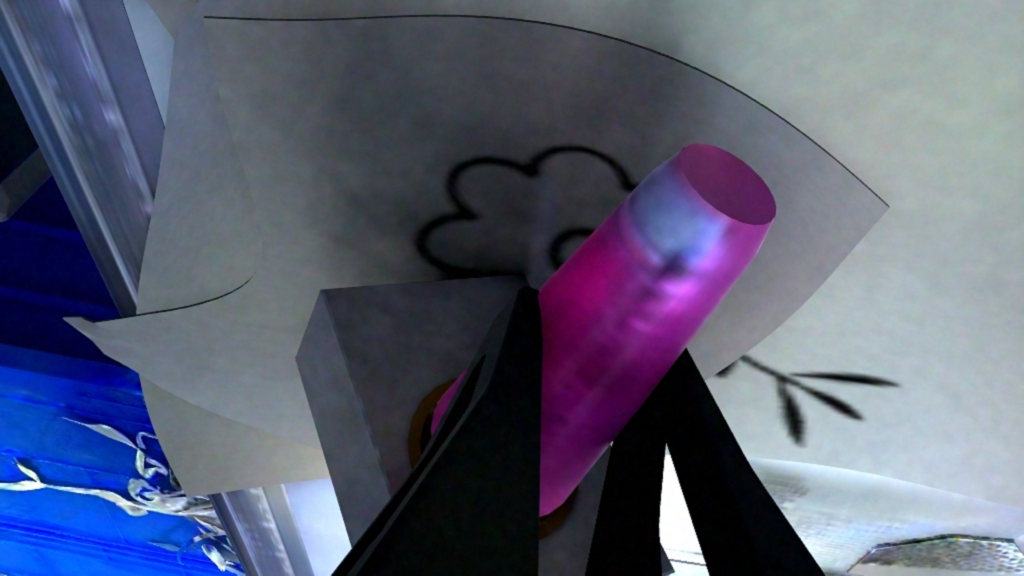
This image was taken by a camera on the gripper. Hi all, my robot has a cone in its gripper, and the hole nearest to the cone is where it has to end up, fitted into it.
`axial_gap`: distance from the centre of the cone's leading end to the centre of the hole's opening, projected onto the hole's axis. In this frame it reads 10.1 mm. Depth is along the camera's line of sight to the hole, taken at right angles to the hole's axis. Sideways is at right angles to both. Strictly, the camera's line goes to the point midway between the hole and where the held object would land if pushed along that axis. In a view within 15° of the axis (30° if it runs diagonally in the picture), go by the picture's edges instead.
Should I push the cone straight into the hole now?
Not yet. Shift the cone 2.9 mm to the far side. Then guide it straight in.
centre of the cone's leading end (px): (507, 442)
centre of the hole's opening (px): (496, 454)
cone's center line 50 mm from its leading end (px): (615, 315)
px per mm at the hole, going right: 4.2
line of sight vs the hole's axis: 36°
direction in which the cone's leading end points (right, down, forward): [-0.40, 0.61, 0.69]
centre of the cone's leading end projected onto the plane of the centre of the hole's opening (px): (490, 462)
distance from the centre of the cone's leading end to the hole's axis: 2.9 mm
